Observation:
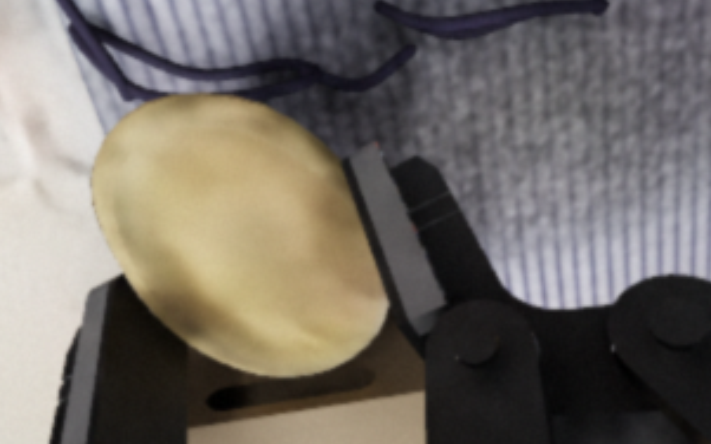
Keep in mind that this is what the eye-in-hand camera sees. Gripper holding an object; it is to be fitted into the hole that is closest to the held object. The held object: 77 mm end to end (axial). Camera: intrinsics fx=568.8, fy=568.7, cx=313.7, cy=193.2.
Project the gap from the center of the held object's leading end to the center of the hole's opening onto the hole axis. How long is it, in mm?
2.4 mm
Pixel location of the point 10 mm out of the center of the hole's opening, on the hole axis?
[284, 352]
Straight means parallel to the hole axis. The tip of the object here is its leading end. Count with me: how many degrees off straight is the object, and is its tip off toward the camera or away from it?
18 degrees, away from the camera.
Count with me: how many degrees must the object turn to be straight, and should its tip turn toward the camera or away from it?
18 degrees, toward the camera.
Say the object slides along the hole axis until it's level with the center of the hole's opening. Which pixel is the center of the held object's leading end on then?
[331, 371]
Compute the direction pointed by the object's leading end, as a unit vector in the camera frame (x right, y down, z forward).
[0.36, 0.68, 0.63]
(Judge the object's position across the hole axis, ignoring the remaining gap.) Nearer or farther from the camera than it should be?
farther
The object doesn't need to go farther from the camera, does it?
No, it doesn't.
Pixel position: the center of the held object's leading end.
[330, 363]
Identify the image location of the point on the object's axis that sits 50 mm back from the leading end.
[232, 223]
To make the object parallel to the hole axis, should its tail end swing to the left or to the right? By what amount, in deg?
right, 17 deg
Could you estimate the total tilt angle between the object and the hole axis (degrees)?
24 deg
